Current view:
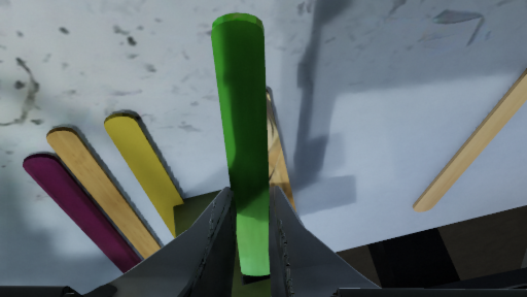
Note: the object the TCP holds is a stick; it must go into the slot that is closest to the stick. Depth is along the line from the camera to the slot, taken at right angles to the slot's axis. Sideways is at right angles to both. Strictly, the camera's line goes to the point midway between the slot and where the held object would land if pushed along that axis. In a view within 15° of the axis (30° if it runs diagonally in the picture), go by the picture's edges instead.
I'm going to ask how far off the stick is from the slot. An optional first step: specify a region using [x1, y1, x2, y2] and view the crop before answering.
[200, 187, 310, 297]
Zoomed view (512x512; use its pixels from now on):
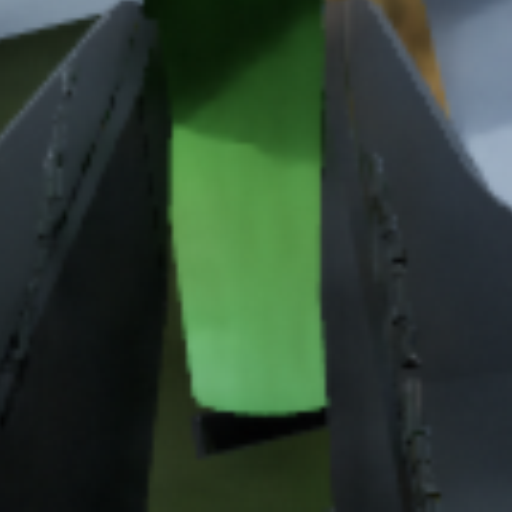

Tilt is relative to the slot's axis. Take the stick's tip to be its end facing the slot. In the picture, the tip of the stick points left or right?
left

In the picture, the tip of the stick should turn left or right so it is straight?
right

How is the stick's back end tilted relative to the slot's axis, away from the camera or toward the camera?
toward

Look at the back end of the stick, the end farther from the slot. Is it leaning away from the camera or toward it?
Toward it

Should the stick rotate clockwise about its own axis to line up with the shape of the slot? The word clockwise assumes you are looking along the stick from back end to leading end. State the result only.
no

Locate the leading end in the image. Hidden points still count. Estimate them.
(266, 403)

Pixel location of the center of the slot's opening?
(279, 416)

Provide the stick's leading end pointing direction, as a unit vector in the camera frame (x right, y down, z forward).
[0.01, 0.54, 0.84]

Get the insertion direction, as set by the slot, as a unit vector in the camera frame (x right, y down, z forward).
[0.16, 0.59, 0.79]

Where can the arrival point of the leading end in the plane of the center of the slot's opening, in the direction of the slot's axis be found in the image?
(273, 421)

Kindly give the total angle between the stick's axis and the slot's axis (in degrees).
9.5°
